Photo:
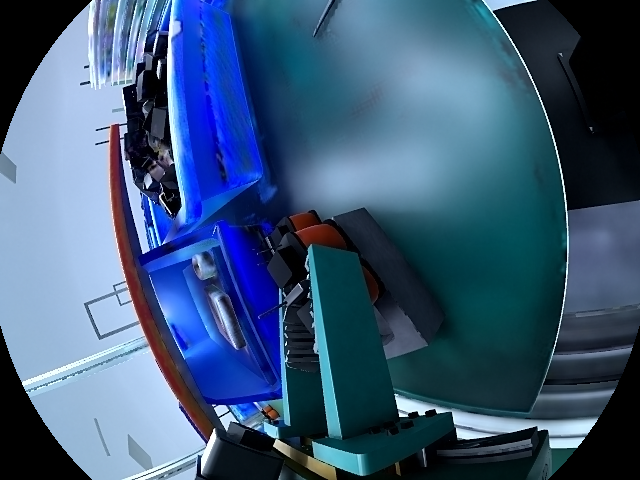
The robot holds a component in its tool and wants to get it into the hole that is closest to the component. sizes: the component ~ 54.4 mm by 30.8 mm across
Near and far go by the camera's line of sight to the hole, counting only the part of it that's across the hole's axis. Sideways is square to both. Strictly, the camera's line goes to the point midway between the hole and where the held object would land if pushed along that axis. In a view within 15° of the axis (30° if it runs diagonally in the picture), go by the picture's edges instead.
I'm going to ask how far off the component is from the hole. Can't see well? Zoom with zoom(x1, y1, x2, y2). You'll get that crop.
zoom(210, 90, 560, 440)
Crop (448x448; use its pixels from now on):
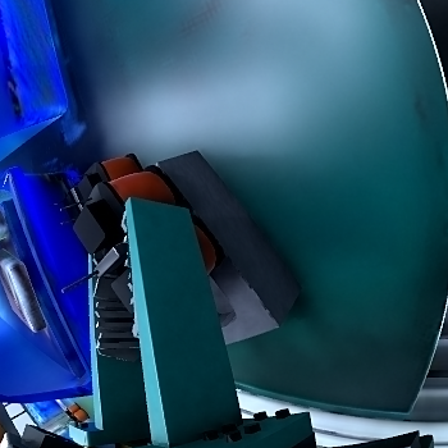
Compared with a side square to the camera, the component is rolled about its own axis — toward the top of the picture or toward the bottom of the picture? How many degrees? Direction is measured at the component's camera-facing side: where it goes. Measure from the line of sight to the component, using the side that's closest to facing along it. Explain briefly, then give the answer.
Across its leading end, its midline runs from (138, 180) to (207, 271)
Square to the camera, that would run from (142, 175) to (201, 274)
So it's rolled about 9° toward the top of the picture
Final answer: 9° up
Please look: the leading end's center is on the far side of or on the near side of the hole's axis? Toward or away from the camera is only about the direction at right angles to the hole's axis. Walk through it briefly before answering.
Leading end at (172, 224), hole at (189, 285)
Gap along the axis ≈ 4.9 mm
Pushed straight in, it lands at (178, 221)
Its miss has a component of 28.8 px to the near side
Scale that way ≈ 1.44 px/mm
Offset = 28.8 / 1.44 = 20.0 mm
Final answer: near side
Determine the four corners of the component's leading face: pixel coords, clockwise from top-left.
(152, 160), (229, 258), (189, 283), (125, 197)
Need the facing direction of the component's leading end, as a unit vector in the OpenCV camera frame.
[0.69, -0.28, 0.67]
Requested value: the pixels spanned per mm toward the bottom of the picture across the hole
1.9
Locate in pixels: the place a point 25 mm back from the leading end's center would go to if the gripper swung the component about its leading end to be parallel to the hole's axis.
(132, 247)
